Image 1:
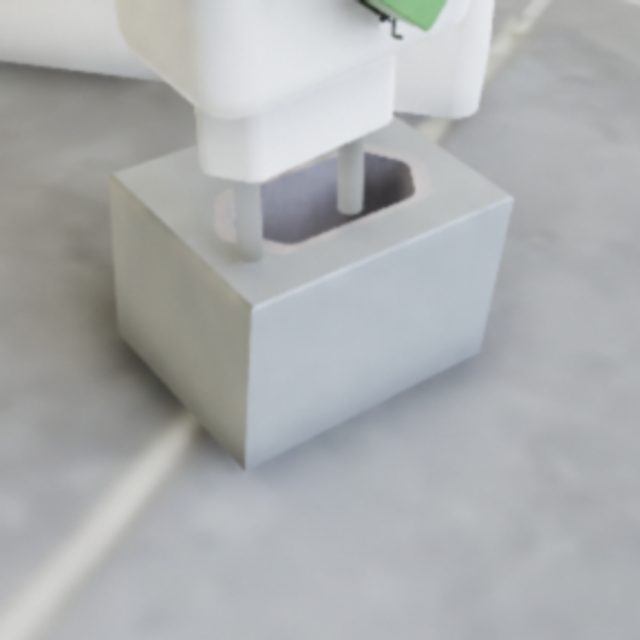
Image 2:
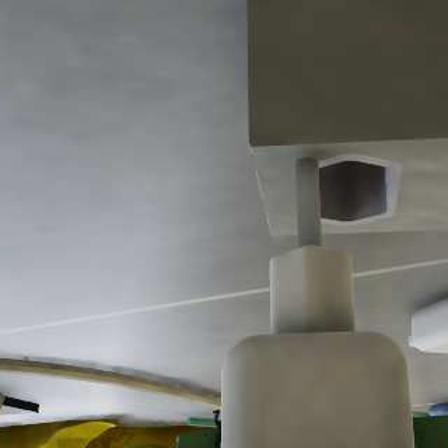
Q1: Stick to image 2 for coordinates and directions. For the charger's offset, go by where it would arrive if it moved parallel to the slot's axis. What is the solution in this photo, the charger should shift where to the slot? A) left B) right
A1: B

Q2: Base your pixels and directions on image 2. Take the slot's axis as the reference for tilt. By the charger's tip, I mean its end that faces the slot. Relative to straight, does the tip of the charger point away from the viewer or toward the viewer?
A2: away

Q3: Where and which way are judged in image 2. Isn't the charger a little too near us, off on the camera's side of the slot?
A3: Yes
